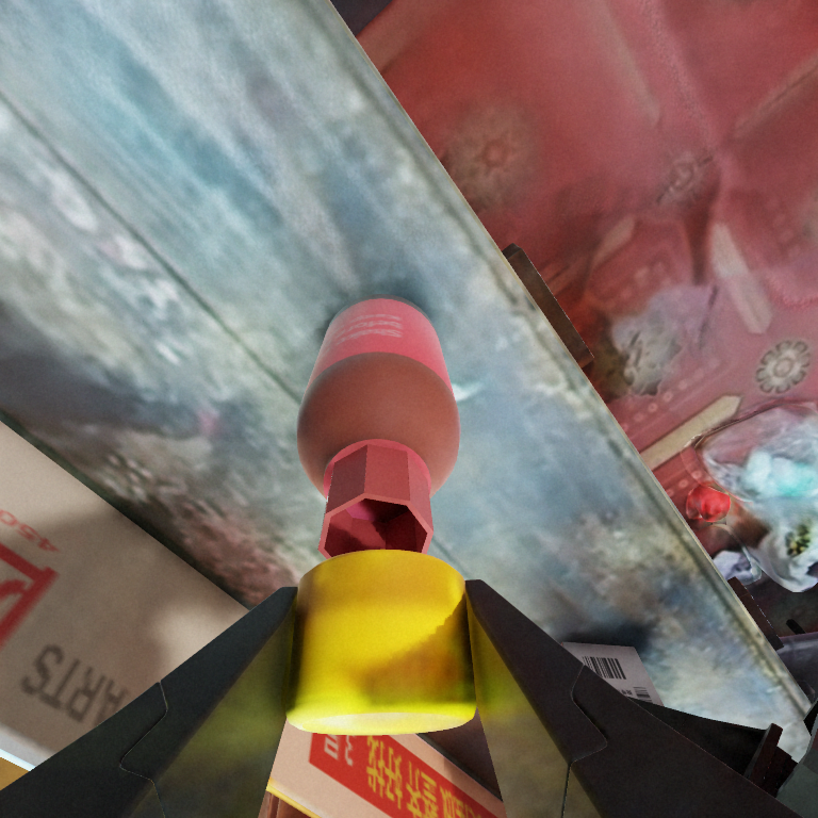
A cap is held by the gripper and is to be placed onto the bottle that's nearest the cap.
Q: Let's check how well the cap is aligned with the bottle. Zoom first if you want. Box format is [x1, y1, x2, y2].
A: [80, 358, 540, 818]
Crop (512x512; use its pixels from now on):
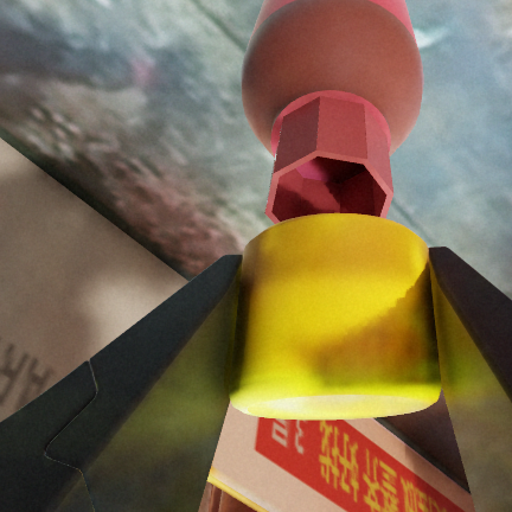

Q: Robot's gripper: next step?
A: Swing the cap's back end 26.3° nearer to the camera, pivoting on its leading end. Move the cap 1.7 mm to the left and 5.7 mm further from the camera. Then guide it straight on.

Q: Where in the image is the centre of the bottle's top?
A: (329, 203)

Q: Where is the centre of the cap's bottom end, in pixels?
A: (336, 245)

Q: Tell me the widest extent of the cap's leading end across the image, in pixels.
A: 176 px

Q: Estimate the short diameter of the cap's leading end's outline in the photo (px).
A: 64 px

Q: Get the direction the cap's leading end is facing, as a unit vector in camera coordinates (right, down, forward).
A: [-0.03, -0.79, 0.61]

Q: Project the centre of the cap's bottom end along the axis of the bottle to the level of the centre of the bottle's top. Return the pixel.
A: (337, 183)

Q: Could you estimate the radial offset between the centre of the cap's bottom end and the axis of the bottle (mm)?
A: 5.9 mm
